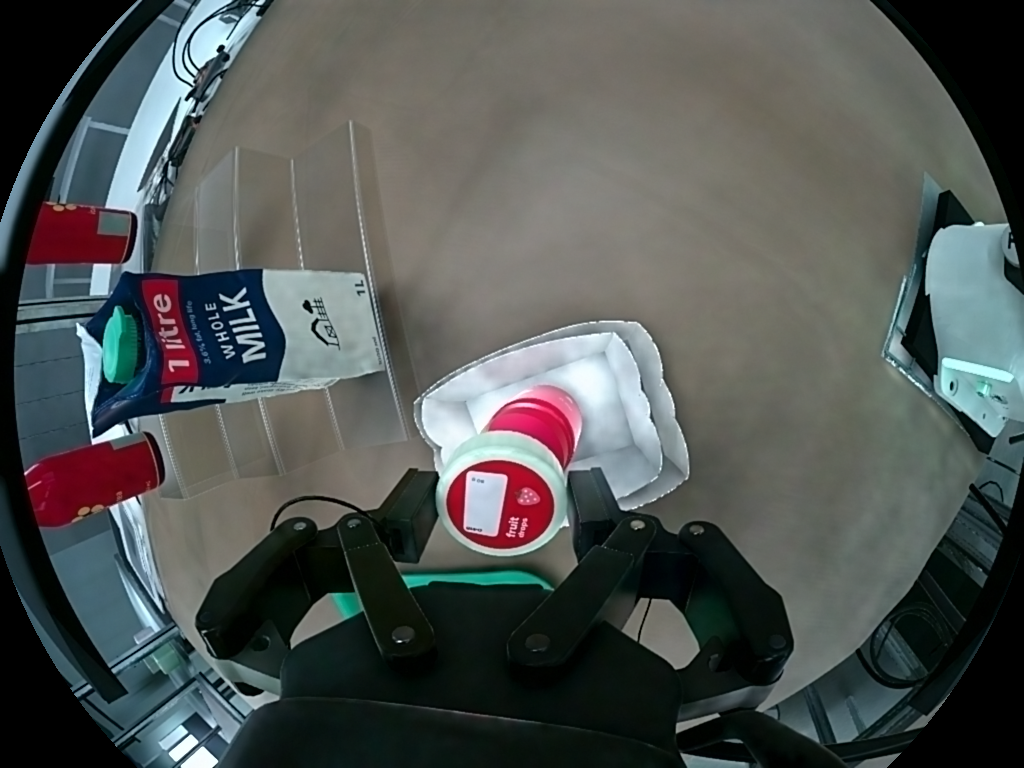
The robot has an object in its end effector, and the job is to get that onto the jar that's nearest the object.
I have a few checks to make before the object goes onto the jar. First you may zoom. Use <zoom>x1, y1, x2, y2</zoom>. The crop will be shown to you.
<zoom>370, 350, 580, 560</zoom>
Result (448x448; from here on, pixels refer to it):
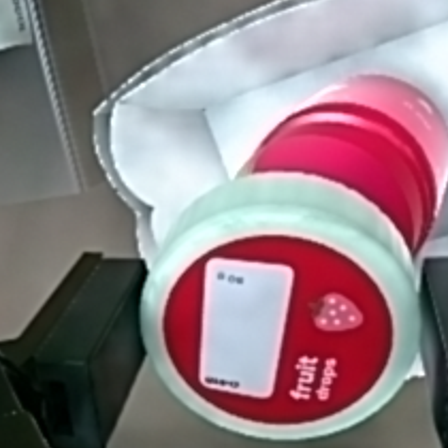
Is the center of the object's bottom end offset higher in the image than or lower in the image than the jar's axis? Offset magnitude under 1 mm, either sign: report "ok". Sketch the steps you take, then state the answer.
Leading end at (284, 291), jar at (315, 231)
Gap along the axis ≈ 26.2 mm
Pushed straight on, it lands at (314, 248)
Its miss has a component of 17.3 px toward the bottom of the picture
Scale that way ≈ 3.86 px/mm
Offset = 17.3 / 3.86 = 4.5 mm
=> lower
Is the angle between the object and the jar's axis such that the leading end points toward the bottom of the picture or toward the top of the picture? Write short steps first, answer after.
Leading end at (284, 291)
10 mm back along its center line: (281, 316)
If it were straight, that would be at (270, 311)
The difference has a component of 4.5 px toward the bottom of the picture
At about 4.43 px/mm, that's 4.5 / 4.43 = 1.0 mm
Its rear end leans asin(1.0 / 10) = 6° that way, so its leading end points toward the top of the picture
=> up
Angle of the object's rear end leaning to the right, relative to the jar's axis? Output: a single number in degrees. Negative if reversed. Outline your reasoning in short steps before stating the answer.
Leading end at (284, 291)
10 mm back along its center line: (281, 316)
If it were straight, that would be at (270, 311)
The difference has a component of 10.4 px to the right
At about 4.84 px/mm, that's 10.4 / 4.84 = 2.1 mm
Its rear end leans asin(2.1 / 10) = 12° that way, so its leading end points to the left
=> 12
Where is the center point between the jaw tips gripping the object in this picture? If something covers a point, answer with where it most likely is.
(286, 282)
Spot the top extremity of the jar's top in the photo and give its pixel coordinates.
(315, 134)
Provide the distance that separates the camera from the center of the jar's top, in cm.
19.0 cm
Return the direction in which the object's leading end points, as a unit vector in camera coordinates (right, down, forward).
[0.04, -0.25, 0.97]
